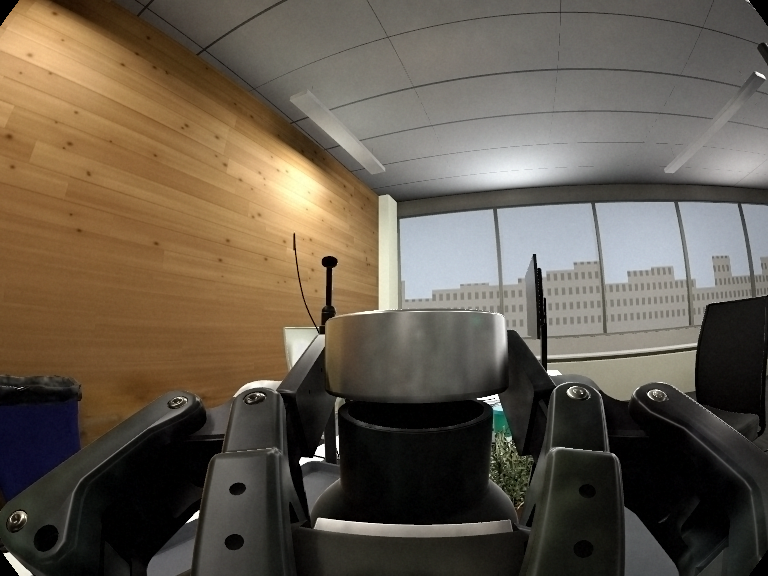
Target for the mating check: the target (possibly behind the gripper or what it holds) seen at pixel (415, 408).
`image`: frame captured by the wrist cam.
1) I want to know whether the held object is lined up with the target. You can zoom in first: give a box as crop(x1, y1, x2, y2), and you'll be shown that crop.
crop(300, 250, 580, 530)
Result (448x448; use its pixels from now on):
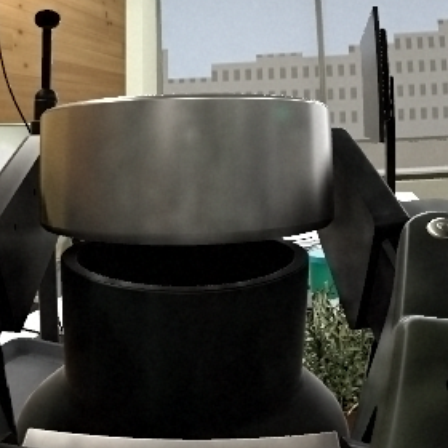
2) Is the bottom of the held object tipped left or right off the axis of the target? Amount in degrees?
1° right
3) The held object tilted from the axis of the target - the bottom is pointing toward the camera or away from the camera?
Toward
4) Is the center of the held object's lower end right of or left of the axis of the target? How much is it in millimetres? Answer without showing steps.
0.4 mm right
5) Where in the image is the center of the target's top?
[185, 252]
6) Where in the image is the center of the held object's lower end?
[187, 228]
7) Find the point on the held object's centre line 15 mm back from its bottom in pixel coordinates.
[186, 151]
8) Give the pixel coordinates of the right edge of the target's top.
[307, 248]
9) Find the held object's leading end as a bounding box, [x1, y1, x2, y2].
[40, 217, 333, 246]
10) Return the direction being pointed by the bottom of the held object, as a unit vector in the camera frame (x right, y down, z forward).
[0.00, 0.97, -0.23]
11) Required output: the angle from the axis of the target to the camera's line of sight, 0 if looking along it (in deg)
76
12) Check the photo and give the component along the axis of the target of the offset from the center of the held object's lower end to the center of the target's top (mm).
5.2
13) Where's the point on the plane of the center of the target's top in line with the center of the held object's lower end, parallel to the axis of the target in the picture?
[186, 253]
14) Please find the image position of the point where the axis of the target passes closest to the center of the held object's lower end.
[185, 227]
